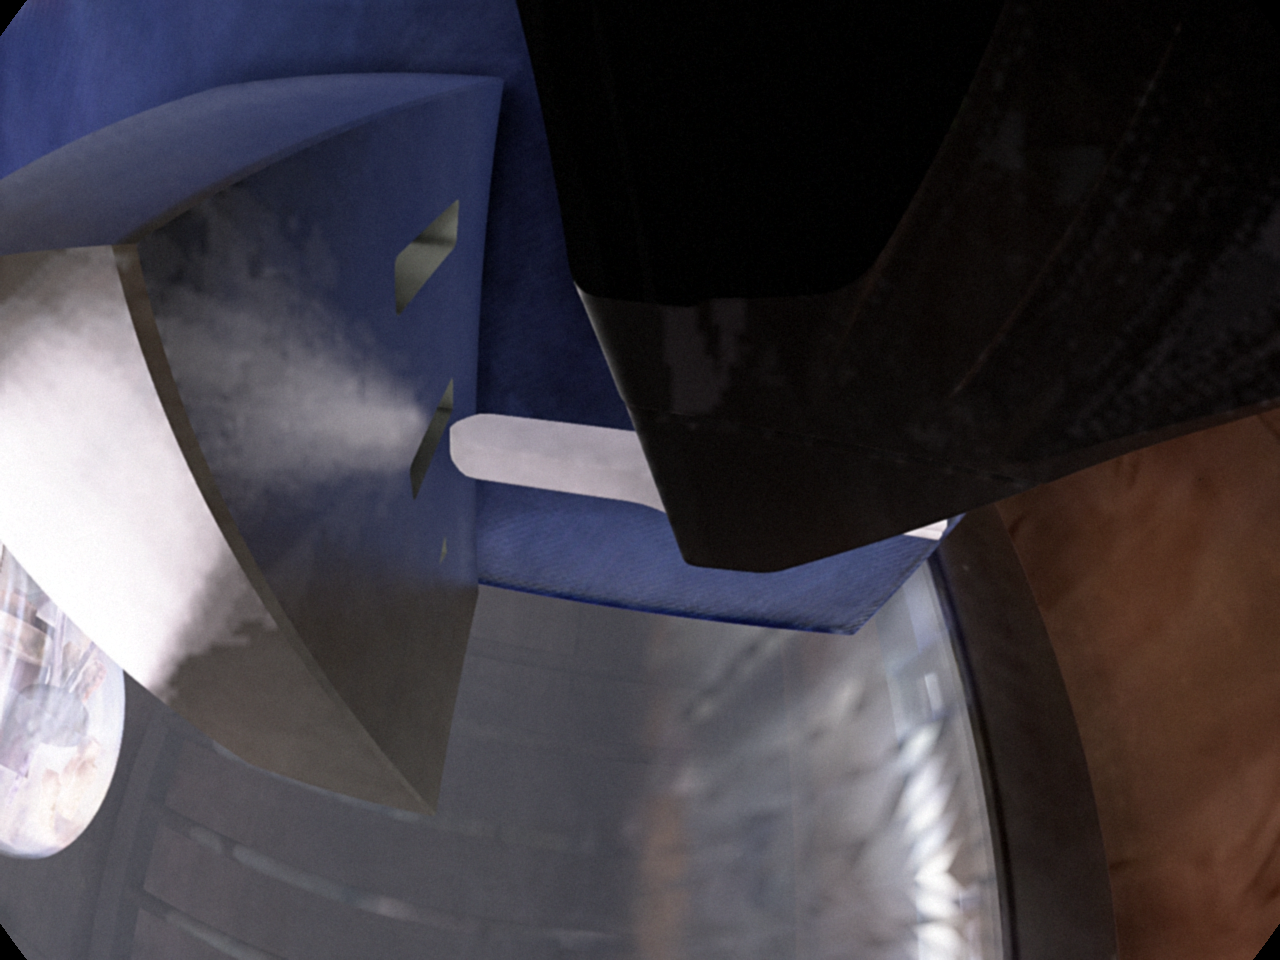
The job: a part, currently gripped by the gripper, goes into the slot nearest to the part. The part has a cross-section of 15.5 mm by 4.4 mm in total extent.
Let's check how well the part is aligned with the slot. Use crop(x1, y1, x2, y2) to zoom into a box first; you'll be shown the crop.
crop(340, 290, 690, 640)
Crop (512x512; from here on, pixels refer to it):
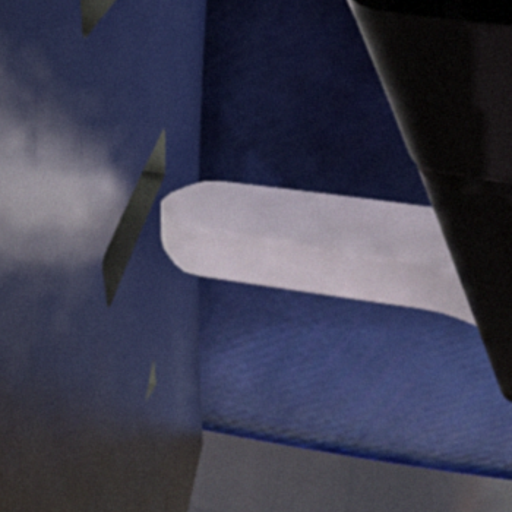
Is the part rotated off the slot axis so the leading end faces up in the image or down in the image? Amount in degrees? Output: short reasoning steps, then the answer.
Leading end at (161, 220)
20 mm back along its center line: (412, 254)
If it were straight, that would be at (410, 263)
The difference has a component of 9.2 px up in the image
At about 12.75 px/mm, that's 9.2 / 12.75 = 0.7 mm
Its rear end leans asin(0.7 / 20) = 2° that way, so its leading end points down in the image
Final answer: 2 deg down
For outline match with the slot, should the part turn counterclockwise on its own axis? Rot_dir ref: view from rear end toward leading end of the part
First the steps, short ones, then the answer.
Across its leading end, its midline runs from (161, 196) to (161, 244)
Matched to the slot, that would run from (159, 199) to (163, 240)
So it's rolled about 11° clockwise
Final answer: Yes
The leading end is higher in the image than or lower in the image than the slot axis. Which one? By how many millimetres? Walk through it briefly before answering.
Leading end at (161, 220), slot at (136, 212)
Gap along the axis ≈ 2.2 mm
Pushed straight in, it lands at (134, 216)
Its miss has a component of 3.6 px down in the image
Scale that way ≈ 12.66 px/mm
Offset = 3.6 / 12.66 = 0.3 mm
Final answer: 0.3 mm lower
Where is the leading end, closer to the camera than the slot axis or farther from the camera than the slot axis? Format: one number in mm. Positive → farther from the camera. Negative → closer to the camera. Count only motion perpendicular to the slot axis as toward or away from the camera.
-0.4
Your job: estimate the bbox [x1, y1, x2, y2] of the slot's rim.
[101, 125, 165, 312]
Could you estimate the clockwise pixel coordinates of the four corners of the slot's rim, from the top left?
(165, 125), (165, 174), (108, 312), (101, 261)
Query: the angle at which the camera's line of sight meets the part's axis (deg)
77
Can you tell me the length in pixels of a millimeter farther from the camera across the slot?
3.1
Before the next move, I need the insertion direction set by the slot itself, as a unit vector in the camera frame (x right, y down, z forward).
[-0.98, -0.17, -0.14]
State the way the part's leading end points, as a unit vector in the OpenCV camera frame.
[-0.98, -0.13, -0.13]
